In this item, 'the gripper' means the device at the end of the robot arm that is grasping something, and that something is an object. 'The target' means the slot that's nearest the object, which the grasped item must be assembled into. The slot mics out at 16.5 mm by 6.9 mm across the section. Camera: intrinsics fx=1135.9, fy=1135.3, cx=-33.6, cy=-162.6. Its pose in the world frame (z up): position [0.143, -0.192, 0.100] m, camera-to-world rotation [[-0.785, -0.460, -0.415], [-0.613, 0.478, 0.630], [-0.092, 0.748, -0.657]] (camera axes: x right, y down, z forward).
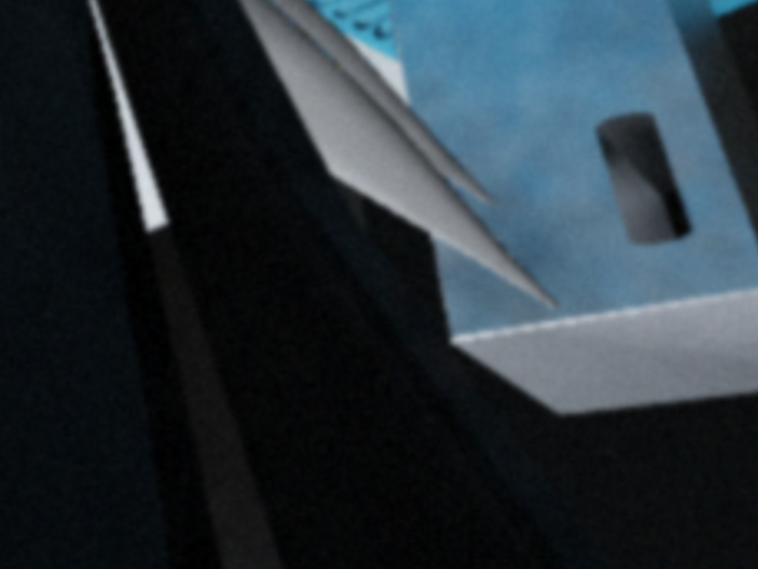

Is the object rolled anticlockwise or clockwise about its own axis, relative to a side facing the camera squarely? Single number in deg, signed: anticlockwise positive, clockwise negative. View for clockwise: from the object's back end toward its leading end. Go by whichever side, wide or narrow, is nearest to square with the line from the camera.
-21
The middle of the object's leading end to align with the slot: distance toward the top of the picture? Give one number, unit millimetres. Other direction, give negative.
+10.1
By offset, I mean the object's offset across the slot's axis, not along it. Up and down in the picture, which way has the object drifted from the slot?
Down
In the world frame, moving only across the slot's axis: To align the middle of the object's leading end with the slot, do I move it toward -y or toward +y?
-y
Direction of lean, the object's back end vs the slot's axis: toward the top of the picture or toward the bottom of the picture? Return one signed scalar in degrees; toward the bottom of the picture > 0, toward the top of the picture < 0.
0
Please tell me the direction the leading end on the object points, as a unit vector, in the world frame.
[-0.99, 0.16, -0.01]
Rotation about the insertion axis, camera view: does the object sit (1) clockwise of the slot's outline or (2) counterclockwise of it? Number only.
2
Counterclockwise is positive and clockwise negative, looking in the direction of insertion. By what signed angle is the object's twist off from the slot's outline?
+18°
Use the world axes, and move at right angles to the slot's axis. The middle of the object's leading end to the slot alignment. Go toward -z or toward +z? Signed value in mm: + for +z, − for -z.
-11.6
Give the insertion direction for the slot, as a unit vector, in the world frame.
[-0.99, 0.16, 0.00]
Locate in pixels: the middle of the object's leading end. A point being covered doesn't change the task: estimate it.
(526, 254)
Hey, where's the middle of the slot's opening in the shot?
(641, 176)
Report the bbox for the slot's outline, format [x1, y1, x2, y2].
[596, 112, 689, 244]
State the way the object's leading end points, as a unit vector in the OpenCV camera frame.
[0.68, 0.53, 0.52]
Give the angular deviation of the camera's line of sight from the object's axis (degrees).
27
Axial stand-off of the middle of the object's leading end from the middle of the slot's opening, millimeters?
12.1 mm
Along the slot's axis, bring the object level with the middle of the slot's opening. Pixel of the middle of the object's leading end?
(569, 289)
